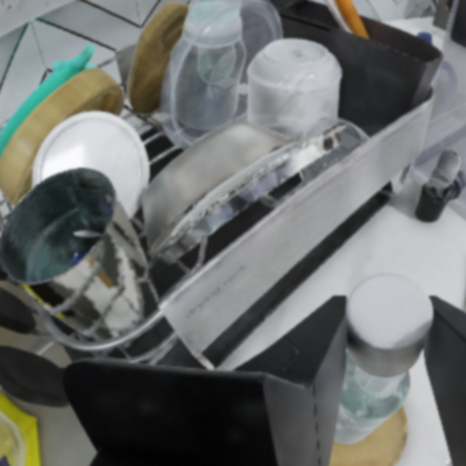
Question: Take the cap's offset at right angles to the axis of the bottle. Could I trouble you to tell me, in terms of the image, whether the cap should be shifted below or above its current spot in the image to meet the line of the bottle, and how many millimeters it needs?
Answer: Above, 5.7 mm
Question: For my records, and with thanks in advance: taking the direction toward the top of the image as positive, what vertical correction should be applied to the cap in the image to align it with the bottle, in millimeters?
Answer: +5.7 mm
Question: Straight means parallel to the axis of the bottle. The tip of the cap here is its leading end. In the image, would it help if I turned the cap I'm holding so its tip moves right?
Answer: No
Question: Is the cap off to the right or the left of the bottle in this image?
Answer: The left
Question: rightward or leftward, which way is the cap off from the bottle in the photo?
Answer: leftward
